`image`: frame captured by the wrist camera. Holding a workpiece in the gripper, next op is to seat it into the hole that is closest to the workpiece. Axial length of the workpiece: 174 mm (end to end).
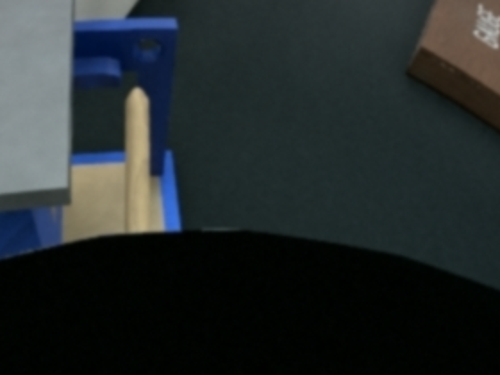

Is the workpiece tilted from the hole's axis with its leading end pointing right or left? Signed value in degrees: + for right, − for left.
4
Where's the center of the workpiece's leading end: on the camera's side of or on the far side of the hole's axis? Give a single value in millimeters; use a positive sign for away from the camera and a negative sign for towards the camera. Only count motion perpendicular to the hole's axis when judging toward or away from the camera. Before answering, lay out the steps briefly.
Leading end at [137, 90], hole at [148, 50]
Gap along the axis ≈ 27.0 mm
Pushed straight in, it lands at [133, 47]
Its miss has a component of 4.6 px towards the camera
Scale that way ≈ 1.85 px/mm
Offset = 4.6 / 1.85 = 2.5 mm
=> -2.5
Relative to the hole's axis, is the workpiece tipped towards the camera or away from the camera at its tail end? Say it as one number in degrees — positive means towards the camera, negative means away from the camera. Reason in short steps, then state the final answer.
If it were straight, the workpiece would be seen about 43° from end-on
It's seen about 53° from end-on
Its tail end leans 53 - 43 = 10° away from the camera, so its leading end points towards the camera
=> -10
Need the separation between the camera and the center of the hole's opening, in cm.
22.3 cm
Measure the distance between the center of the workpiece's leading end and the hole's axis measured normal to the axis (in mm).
6.2
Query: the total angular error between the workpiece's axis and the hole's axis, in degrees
11
